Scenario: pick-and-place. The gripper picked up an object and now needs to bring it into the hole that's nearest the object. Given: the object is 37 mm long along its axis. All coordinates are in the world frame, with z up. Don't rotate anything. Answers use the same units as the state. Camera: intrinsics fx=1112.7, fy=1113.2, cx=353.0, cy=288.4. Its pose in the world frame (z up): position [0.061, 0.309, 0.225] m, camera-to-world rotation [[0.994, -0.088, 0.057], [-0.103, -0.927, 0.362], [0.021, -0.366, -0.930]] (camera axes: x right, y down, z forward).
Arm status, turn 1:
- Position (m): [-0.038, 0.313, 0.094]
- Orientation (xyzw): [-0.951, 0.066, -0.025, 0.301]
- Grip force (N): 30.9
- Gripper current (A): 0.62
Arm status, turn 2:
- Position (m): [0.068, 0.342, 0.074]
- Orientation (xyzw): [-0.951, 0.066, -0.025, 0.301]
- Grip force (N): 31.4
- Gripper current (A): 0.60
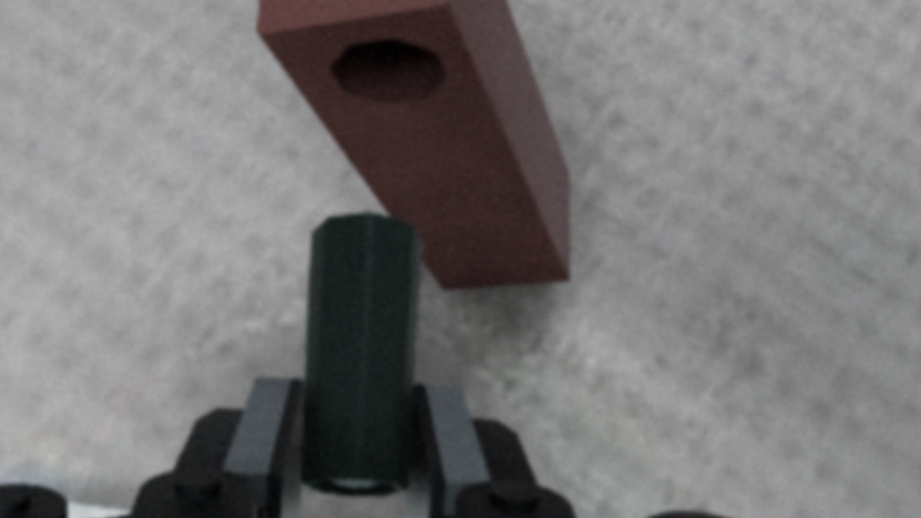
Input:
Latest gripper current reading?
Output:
0.60 A
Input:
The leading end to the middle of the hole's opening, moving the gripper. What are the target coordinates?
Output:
[0.073, 0.365, 0.081]
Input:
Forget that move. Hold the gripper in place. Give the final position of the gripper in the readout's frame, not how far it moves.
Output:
[0.068, 0.342, 0.074]
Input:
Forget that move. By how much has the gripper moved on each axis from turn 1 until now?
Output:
[0.106, 0.029, -0.020]
